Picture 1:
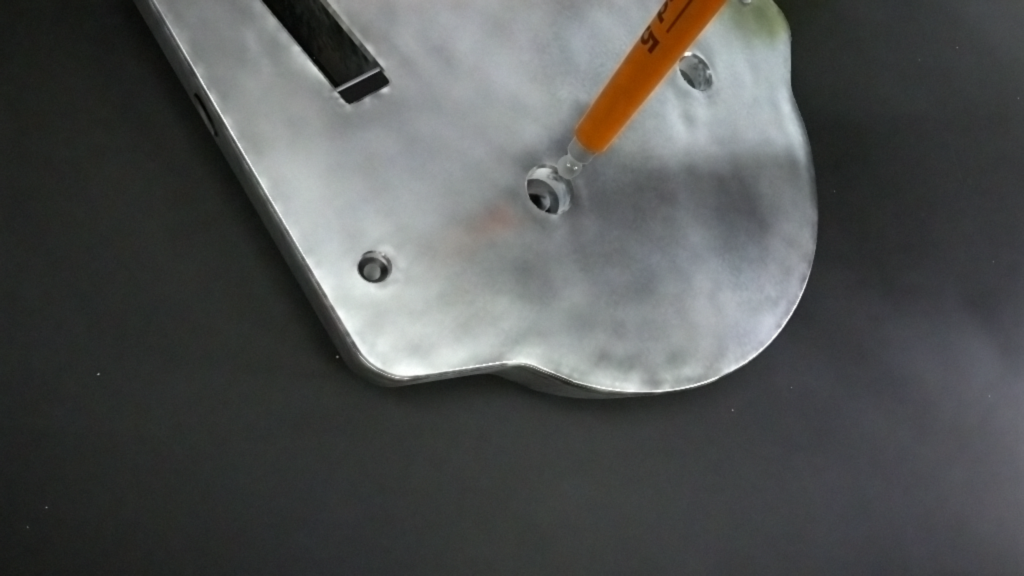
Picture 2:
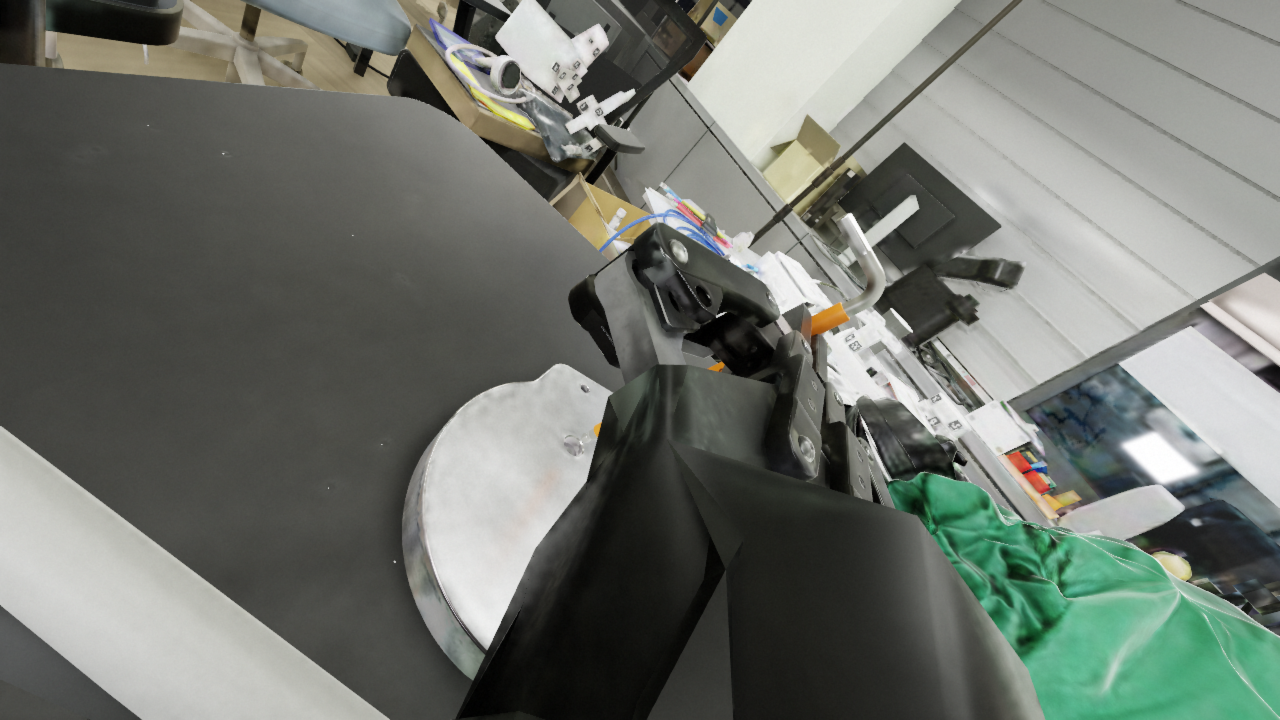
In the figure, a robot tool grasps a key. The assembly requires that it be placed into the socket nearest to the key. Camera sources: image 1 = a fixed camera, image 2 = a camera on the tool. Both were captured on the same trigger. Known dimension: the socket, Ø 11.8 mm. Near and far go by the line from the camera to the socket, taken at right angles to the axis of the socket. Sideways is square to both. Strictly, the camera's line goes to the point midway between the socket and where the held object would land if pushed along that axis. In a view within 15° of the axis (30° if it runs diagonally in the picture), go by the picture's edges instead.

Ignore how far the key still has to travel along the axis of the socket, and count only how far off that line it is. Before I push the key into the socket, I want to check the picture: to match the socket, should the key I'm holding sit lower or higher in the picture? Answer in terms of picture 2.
higher
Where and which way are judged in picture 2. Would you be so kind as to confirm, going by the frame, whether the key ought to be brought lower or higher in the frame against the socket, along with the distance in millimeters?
Higher, 1 mm
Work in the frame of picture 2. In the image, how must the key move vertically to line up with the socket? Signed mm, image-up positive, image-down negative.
+1 mm
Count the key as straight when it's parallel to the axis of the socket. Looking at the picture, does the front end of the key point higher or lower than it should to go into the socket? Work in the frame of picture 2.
higher
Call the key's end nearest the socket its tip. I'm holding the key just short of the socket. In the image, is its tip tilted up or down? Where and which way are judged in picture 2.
Up
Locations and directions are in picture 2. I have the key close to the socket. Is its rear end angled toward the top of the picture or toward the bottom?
Bottom
